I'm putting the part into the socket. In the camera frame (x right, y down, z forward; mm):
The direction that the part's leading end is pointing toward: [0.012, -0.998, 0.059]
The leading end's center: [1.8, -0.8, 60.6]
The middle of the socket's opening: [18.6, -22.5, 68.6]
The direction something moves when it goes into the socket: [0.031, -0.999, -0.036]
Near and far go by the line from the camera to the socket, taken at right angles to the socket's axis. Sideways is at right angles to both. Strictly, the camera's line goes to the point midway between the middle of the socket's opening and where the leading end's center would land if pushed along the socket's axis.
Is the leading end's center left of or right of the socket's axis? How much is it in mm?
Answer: Left, 14.6 mm

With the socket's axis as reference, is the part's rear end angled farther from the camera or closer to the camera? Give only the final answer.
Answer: Closer

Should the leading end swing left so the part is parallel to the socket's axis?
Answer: No

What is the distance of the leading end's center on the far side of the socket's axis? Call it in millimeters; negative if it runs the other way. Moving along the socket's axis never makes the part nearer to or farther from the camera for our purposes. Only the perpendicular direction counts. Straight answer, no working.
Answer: -11.2
